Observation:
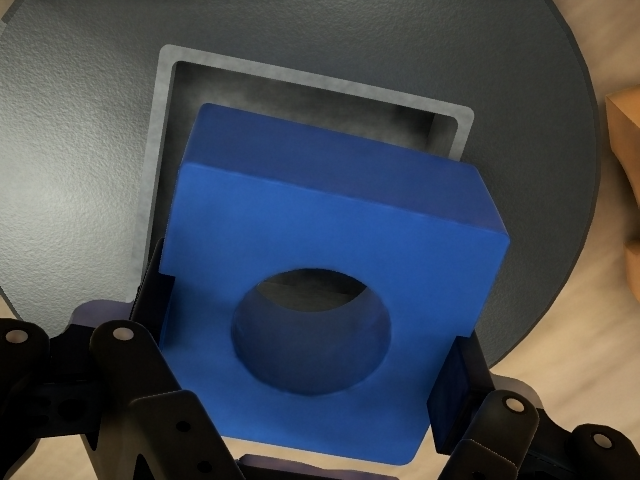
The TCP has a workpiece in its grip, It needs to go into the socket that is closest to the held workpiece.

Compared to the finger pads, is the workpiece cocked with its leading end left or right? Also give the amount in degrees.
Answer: right, 1°
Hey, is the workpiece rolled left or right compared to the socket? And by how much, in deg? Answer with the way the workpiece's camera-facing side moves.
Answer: right, 1°
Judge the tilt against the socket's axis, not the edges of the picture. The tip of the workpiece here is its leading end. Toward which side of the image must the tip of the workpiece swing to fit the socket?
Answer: Left
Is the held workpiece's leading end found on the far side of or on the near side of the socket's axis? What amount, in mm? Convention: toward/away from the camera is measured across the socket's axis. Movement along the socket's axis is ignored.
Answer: far side, 10.2 mm
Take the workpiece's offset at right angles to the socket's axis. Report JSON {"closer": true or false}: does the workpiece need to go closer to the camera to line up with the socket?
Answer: {"closer": true}
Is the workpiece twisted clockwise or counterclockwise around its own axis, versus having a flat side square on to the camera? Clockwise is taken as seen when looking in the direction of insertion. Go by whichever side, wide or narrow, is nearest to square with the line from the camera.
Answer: clockwise
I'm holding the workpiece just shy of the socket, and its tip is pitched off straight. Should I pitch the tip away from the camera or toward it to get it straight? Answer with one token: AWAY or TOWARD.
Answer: TOWARD
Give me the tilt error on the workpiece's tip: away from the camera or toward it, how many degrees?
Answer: Away from the camera, 2°
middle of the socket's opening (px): (290, 216)
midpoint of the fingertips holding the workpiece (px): (306, 284)
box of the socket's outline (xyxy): [136, 57, 462, 341]
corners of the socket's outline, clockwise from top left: (172, 57), (462, 117), (383, 341), (136, 305)
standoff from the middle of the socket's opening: 4.6 mm
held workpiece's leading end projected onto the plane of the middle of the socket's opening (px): (309, 246)
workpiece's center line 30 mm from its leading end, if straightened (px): (316, 319)
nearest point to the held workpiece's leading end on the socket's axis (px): (291, 225)
